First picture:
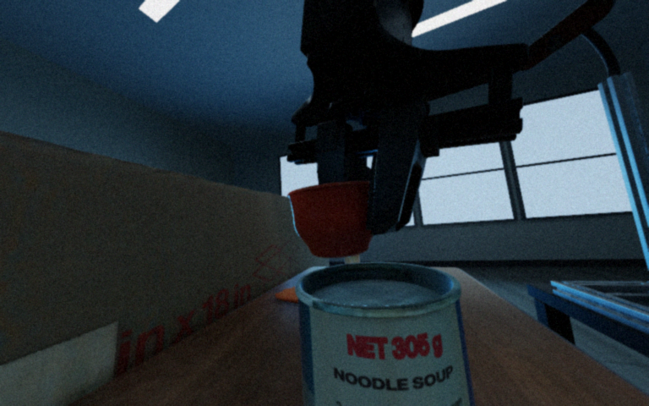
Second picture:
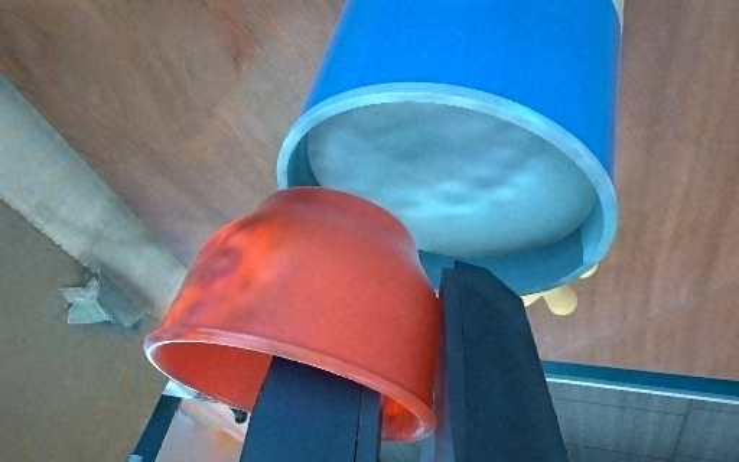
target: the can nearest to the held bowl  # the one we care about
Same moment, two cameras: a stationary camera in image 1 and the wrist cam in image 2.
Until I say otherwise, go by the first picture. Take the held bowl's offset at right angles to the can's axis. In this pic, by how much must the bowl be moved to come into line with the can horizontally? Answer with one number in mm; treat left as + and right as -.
-12.8 mm
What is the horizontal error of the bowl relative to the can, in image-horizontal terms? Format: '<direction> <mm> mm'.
left 12.8 mm
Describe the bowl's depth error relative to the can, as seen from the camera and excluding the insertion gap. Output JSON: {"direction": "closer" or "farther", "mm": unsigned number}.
{"direction": "farther", "mm": 11.4}
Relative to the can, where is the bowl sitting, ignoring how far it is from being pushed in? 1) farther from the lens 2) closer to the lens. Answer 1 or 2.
1
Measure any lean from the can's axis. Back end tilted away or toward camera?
toward
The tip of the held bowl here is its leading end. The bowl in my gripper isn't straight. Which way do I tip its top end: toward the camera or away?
Away from the camera.
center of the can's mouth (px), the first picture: (369,276)
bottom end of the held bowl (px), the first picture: (340,252)
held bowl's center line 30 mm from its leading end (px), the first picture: (333,194)
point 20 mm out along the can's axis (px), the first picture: (365,229)
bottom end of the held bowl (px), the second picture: (339,226)
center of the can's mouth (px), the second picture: (437,216)
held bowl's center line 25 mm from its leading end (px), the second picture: (300,356)
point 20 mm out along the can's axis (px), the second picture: (416,309)
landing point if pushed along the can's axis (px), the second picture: (352,186)
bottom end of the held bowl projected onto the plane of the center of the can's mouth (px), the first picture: (341,271)
